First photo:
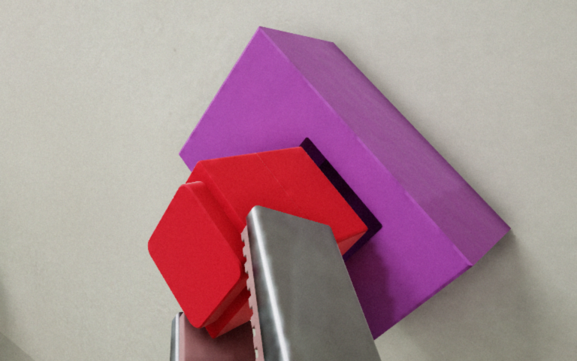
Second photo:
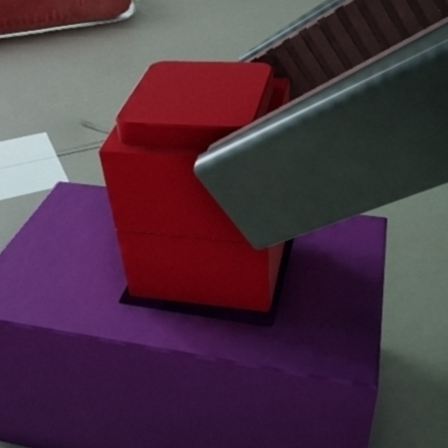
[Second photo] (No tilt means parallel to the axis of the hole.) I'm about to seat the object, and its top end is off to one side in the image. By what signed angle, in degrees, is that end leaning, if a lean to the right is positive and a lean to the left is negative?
-3°
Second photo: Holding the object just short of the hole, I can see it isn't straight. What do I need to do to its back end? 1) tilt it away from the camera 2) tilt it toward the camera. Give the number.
1
